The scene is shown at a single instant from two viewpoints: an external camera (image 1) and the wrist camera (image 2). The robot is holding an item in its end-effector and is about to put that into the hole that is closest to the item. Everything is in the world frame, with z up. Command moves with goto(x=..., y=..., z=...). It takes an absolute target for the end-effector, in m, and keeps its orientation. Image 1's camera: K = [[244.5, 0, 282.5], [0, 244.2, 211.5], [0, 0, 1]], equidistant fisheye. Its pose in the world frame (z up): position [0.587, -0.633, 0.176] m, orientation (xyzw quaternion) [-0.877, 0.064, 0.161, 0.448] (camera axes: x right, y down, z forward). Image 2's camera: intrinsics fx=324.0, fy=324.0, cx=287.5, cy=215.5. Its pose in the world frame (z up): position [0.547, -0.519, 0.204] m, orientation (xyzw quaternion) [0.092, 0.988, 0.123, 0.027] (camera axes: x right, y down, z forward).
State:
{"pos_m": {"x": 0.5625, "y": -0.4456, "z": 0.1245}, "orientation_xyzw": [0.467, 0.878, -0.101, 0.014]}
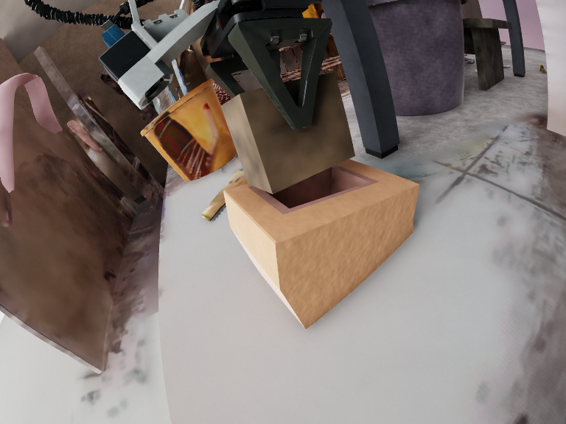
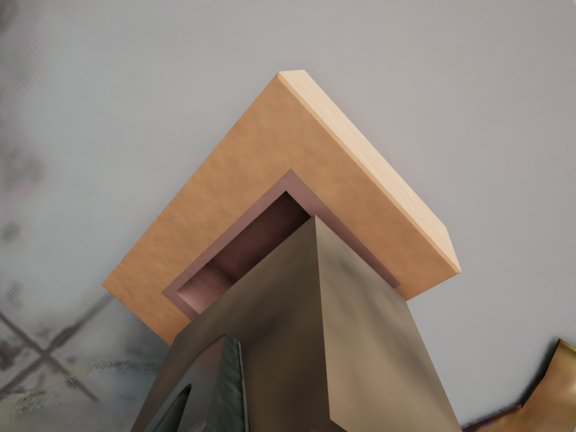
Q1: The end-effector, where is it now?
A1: {"x": 0.5625, "y": -0.4456, "z": 0.1245}

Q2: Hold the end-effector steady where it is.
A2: goto(x=0.5625, y=-0.4456, z=0.1245)
